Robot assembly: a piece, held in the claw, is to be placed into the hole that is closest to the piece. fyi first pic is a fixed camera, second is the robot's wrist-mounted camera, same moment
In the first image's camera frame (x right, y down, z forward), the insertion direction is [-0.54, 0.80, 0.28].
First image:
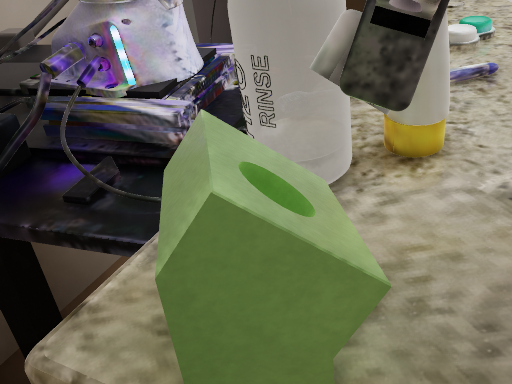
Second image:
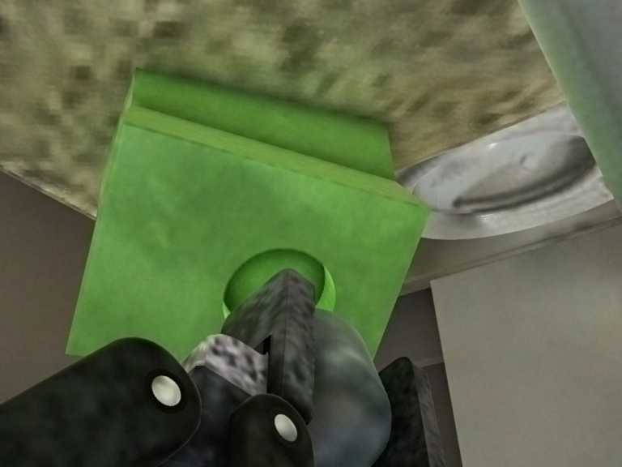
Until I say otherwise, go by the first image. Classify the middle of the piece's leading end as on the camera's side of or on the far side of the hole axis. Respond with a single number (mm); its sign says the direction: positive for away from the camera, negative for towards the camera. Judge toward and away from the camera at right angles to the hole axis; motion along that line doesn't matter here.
2.8

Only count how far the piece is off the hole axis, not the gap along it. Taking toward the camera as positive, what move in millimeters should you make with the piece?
2.8 mm

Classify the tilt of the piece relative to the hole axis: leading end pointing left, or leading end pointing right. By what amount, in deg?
2.8° right

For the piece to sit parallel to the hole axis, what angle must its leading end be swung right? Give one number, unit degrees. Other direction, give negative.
-2.8

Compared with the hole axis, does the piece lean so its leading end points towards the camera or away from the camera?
towards

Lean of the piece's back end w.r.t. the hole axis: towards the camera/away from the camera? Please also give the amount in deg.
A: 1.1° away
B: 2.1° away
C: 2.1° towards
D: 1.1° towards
B

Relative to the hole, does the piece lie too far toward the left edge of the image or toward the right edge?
It lies too far toward the right edge.

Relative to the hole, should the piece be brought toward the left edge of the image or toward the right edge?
It should be brought toward the left edge.
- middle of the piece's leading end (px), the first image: (348, 91)
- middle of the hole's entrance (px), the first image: (277, 188)
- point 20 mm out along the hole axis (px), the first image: (309, 141)
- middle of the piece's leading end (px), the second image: (300, 369)
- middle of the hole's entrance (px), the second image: (280, 301)
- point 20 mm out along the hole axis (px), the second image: (291, 334)
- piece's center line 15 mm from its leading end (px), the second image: (309, 411)
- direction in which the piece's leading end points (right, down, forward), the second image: [-0.13, -0.34, 0.93]
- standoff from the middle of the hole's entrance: 41.0 mm
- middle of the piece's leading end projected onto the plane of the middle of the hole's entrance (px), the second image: (275, 292)
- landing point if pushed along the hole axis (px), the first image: (281, 188)
